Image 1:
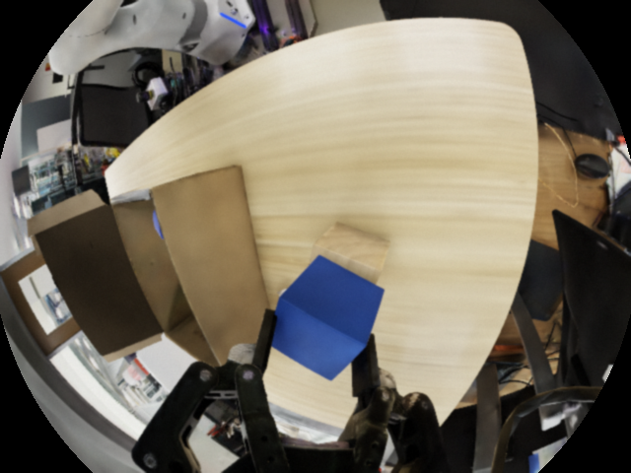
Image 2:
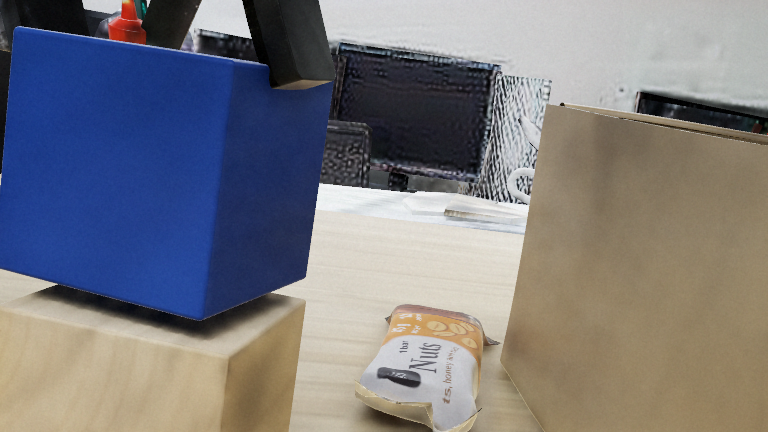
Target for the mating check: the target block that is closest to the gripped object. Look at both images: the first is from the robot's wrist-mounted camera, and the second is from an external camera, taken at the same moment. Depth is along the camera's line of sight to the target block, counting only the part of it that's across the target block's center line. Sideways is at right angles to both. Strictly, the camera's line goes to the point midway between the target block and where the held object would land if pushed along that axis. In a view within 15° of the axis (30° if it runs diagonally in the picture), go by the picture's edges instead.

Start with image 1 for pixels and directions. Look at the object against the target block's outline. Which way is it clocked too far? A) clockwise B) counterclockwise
A
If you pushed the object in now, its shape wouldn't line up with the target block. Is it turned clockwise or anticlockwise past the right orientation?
It's turned clockwise past it.
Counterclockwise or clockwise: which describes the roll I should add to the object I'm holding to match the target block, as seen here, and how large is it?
Counterclockwise, 7°.
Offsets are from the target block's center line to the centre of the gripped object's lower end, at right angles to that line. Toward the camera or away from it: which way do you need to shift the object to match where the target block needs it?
Toward
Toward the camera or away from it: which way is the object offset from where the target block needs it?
Away
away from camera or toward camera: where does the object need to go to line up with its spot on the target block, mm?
toward camera, 4.6 mm
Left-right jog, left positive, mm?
4.9 mm
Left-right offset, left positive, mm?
-4.9 mm
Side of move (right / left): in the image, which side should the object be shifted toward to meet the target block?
Left
